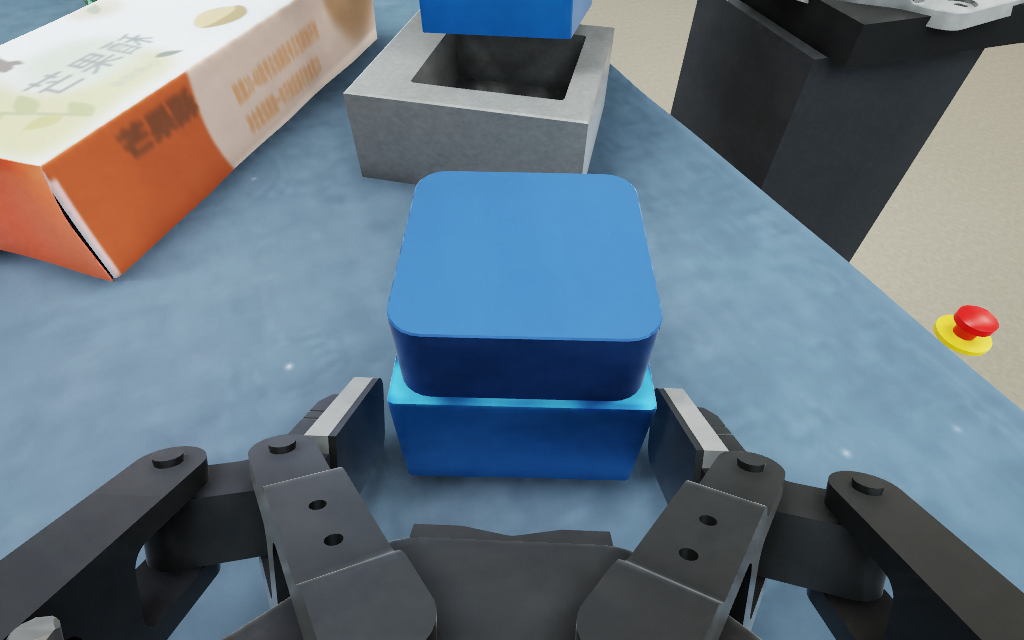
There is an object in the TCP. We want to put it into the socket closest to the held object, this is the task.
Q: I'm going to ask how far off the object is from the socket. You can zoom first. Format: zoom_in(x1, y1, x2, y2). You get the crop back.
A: zoom_in(350, 0, 660, 310)
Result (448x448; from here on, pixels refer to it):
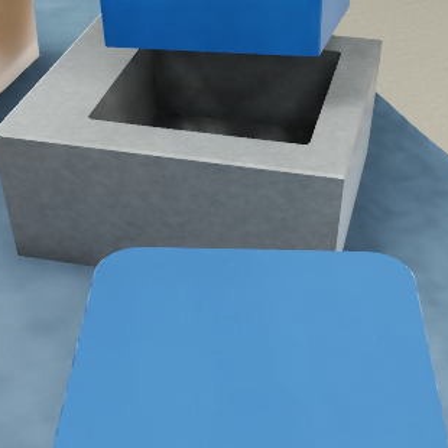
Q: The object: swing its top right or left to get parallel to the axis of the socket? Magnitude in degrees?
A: Right, 2°
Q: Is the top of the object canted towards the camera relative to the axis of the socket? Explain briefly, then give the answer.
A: If it were straight, the object would be seen about 70° from end-on
It's seen about 78° from end-on
Its top leans 78 - 70 = 8° away from the camera, so its lower end points towards the camera
Answer: No
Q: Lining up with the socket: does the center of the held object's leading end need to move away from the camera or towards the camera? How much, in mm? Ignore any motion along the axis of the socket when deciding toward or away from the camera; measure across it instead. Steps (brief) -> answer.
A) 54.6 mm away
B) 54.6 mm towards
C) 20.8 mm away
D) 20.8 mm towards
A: Lower end at [234, 24], socket at [221, 83]
Gap along the axis ≈ 9.1 mm
Pushed straight in, it lands at [234, 54]
Its miss has a component of 28.1 px away from the camera
Scale that way ≈ 1.35 px/mm
Offset = 28.1 / 1.35 = 20.8 mm
Answer: D
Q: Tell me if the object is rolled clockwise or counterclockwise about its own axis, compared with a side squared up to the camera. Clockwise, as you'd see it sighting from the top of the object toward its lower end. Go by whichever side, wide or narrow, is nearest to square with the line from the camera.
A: Clockwise
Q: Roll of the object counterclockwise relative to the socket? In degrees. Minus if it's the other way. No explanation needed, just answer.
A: -1
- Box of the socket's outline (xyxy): [84, 32, 342, 145]
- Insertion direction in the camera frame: [-0.01, 0.66, 0.75]
